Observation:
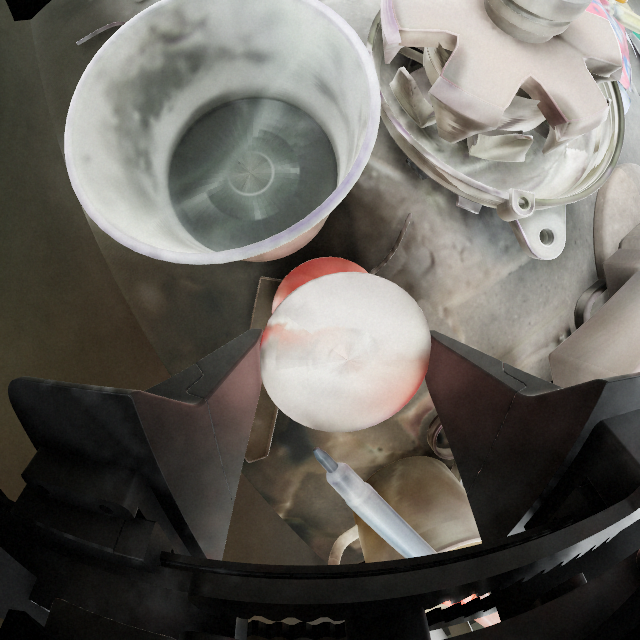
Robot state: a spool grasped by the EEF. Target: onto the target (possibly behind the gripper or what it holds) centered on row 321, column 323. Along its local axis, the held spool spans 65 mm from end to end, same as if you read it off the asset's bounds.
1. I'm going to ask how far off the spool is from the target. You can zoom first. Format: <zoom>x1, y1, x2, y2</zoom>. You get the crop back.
<zoom>200, 190, 460, 450</zoom>
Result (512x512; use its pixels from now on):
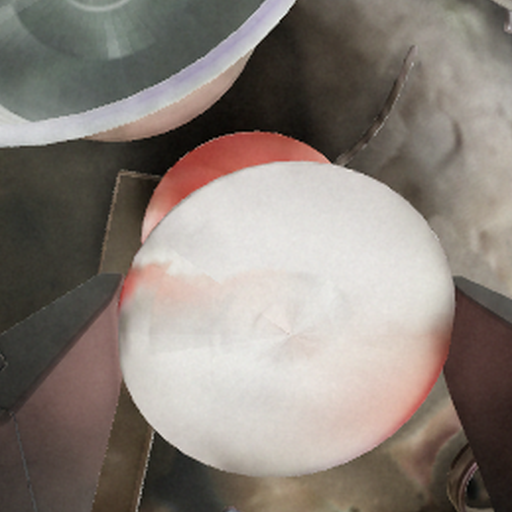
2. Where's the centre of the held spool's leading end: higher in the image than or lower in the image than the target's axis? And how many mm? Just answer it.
6.7 mm higher
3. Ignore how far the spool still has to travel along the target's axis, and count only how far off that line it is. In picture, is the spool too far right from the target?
Yes
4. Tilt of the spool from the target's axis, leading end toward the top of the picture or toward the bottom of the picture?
up
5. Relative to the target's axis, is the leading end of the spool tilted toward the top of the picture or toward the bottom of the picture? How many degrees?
5.4 degrees up
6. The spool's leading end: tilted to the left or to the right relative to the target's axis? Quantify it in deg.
0.9 degrees right
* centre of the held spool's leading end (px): (251, 239)
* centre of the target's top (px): (243, 259)
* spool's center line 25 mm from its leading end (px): (261, 266)
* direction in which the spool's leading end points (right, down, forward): [-0.06, -0.26, 0.96]
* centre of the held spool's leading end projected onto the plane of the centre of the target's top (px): (248, 234)
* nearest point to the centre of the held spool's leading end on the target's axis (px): (246, 264)
